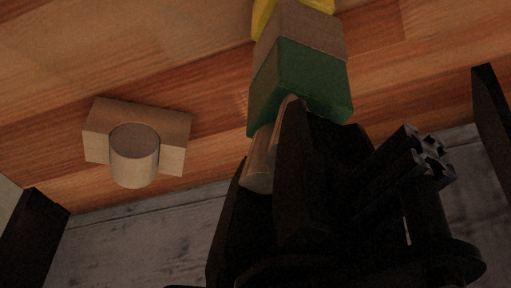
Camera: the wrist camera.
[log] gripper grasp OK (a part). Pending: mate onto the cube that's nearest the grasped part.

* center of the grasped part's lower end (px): (298, 132)
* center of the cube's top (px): (298, 125)
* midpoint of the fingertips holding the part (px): (292, 145)
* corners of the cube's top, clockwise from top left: (279, 83), (356, 112), (313, 160), (244, 138)
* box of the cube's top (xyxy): [244, 83, 356, 160]
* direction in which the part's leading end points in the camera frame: [0.21, -0.66, 0.72]
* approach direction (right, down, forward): [0.04, -0.75, 0.66]
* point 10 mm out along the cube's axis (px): (299, 147)
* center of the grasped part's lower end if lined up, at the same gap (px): (298, 133)
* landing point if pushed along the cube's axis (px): (298, 124)
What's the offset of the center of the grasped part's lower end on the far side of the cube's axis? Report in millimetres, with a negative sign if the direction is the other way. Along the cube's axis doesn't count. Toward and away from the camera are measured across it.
-0.4
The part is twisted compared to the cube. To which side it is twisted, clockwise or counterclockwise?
Clockwise
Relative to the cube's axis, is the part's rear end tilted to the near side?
yes
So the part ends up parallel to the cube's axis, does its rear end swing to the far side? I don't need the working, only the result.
yes
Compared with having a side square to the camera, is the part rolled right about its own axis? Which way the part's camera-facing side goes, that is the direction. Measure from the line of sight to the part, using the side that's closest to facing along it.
yes
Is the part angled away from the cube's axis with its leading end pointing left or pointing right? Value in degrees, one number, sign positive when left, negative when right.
-9
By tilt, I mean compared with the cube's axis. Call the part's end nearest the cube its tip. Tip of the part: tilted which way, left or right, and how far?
9° to the right
